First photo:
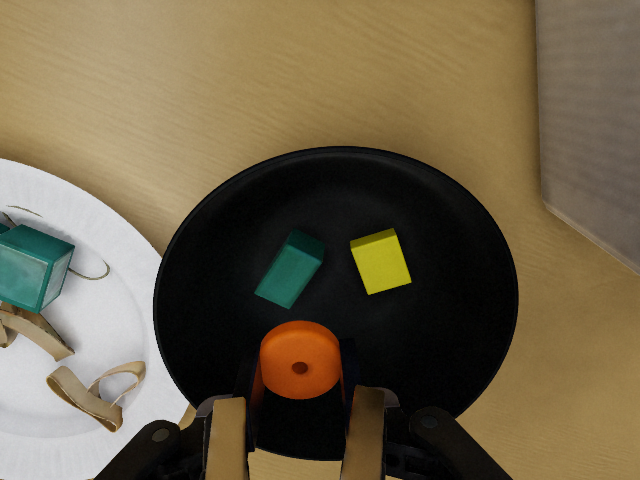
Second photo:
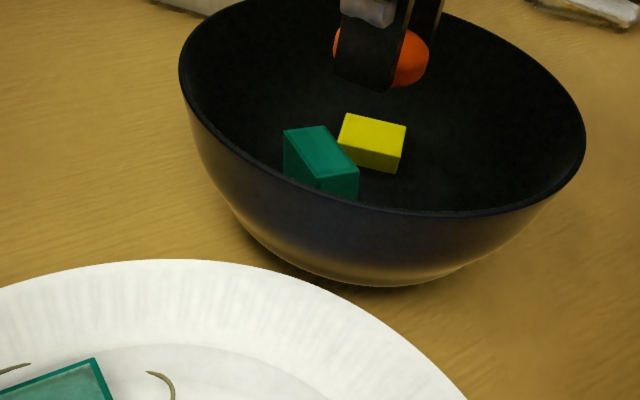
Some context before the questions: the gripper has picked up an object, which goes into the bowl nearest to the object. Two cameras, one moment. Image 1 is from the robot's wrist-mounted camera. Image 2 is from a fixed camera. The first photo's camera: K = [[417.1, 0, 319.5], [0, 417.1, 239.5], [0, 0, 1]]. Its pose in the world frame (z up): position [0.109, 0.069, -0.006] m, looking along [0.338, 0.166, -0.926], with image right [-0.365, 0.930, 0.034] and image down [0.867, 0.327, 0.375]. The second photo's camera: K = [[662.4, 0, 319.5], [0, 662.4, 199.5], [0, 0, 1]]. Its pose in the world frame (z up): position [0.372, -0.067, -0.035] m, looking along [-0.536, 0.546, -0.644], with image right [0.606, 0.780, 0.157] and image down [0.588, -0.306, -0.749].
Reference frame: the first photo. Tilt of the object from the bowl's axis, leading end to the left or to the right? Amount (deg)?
0.5° right
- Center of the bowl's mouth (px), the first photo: (337, 330)
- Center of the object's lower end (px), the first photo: (300, 353)
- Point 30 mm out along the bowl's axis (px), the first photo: (343, 372)
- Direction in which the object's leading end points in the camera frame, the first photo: [-0.03, -0.40, 0.92]
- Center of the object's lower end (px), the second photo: (377, 63)
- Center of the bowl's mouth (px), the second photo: (385, 78)
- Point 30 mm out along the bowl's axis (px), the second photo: (402, 11)
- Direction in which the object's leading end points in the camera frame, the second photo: [-0.18, 0.73, 0.66]
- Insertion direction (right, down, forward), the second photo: [-0.16, 0.75, 0.64]
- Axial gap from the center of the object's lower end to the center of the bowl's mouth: 15 mm
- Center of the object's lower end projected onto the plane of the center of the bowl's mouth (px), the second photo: (369, 95)
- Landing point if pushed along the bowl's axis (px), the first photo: (300, 333)

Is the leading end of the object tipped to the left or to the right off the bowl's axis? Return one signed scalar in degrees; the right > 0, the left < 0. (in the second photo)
-1.3
